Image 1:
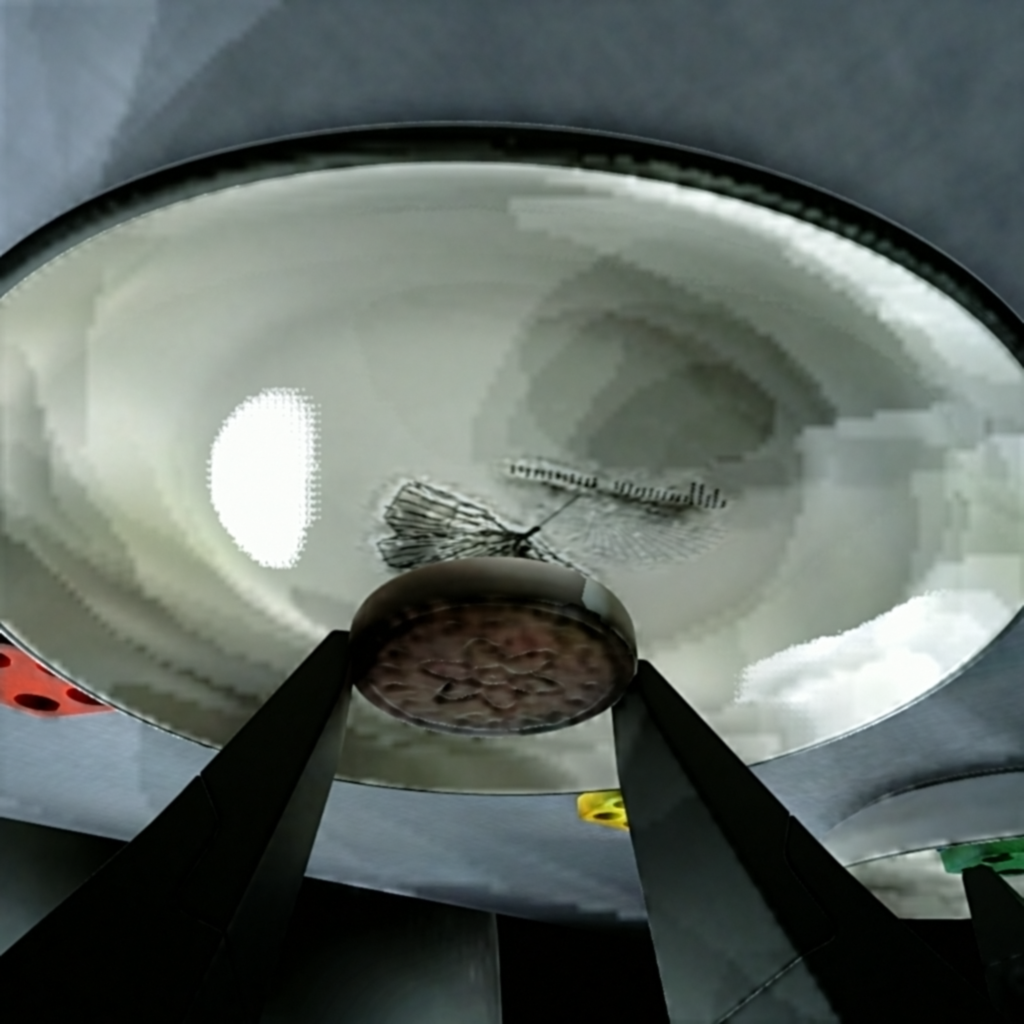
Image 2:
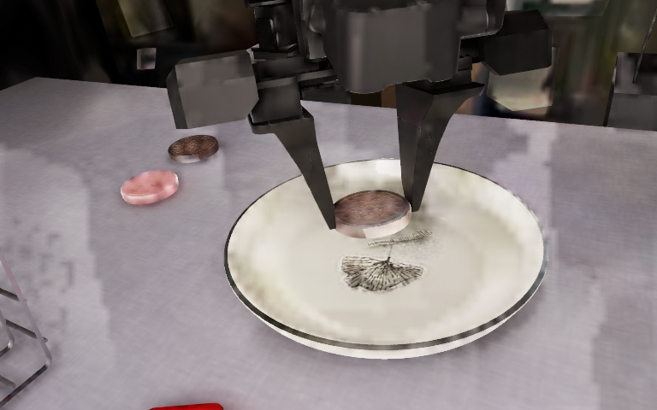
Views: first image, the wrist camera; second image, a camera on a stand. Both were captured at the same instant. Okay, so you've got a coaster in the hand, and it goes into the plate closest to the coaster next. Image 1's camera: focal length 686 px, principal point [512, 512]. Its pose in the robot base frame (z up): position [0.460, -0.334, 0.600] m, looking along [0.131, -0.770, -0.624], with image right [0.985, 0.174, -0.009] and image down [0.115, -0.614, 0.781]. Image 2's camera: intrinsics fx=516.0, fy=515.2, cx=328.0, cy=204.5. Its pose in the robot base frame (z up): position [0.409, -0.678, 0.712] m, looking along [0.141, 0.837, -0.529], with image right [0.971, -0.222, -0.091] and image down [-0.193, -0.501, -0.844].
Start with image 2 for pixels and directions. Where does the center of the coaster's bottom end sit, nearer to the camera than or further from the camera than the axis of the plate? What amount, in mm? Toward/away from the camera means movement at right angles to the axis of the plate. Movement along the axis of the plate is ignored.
further, 8.4 mm
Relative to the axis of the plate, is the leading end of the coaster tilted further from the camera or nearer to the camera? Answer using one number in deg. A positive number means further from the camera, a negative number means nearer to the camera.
-4.0
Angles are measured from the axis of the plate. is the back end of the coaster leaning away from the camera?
yes
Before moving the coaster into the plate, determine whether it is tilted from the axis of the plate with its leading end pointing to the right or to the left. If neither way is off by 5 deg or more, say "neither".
neither
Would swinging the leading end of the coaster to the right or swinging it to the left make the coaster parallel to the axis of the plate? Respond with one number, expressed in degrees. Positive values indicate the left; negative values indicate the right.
1.2
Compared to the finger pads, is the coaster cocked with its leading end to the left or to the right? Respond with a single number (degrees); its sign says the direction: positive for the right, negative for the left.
0.0
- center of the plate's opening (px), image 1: [496, 648]
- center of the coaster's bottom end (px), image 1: [492, 637]
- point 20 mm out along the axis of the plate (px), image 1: [494, 759]
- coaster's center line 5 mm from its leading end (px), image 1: [492, 663]
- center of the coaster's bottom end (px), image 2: [370, 218]
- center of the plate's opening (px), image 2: [379, 230]
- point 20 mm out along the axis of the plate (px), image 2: [377, 200]
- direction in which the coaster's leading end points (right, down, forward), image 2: [0.11, 0.88, 0.47]
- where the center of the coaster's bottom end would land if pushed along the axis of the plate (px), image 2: [370, 222]
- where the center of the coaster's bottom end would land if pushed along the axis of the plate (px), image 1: [493, 622]
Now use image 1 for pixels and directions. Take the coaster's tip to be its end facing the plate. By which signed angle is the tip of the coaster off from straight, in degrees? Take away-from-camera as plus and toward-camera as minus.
+4.1°
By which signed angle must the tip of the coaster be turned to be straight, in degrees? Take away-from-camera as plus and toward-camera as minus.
-4.1°
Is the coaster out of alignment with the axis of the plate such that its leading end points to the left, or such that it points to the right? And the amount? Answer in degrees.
left, 0.5 deg
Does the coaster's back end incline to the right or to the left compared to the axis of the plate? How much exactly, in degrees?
right, 0.5 deg
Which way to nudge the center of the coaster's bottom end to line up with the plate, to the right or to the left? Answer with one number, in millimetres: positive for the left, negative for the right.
-0.7
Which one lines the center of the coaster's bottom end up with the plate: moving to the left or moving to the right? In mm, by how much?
right, 0.7 mm
